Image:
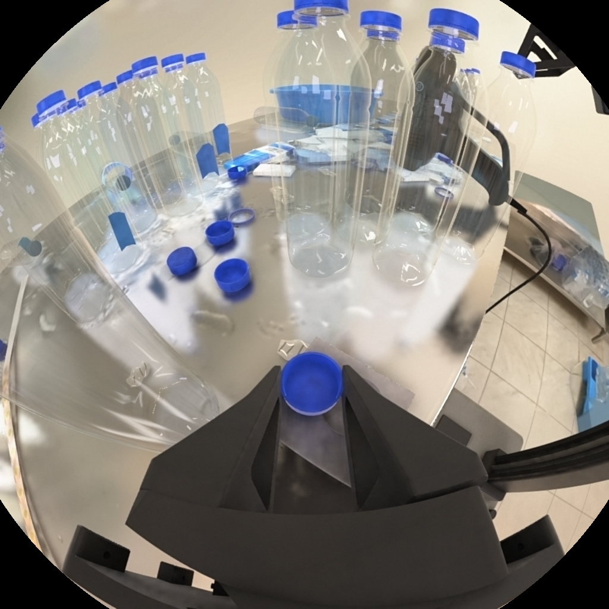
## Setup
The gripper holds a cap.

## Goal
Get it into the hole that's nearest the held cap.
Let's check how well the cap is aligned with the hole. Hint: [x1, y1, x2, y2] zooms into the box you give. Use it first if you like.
[200, 270, 420, 490]
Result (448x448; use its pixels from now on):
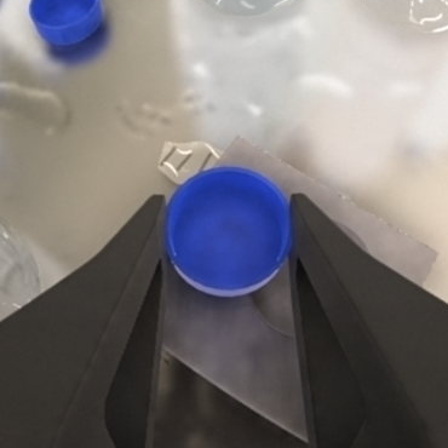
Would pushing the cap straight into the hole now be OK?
No. Shift the cap 22 mm right and 3 mm toward the camera. Then push it straight in.
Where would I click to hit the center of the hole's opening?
[311, 275]
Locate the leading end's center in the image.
[227, 239]
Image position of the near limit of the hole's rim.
[295, 338]
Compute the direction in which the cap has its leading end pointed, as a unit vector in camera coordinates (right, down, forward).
[0.01, 0.57, 0.82]
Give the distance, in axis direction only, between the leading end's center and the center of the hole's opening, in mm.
3 mm
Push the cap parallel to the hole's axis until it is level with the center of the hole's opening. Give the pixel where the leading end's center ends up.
[227, 242]
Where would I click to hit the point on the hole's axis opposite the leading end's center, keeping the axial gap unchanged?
[313, 273]
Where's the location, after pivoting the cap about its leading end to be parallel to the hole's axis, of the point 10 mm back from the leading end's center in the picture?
[227, 226]
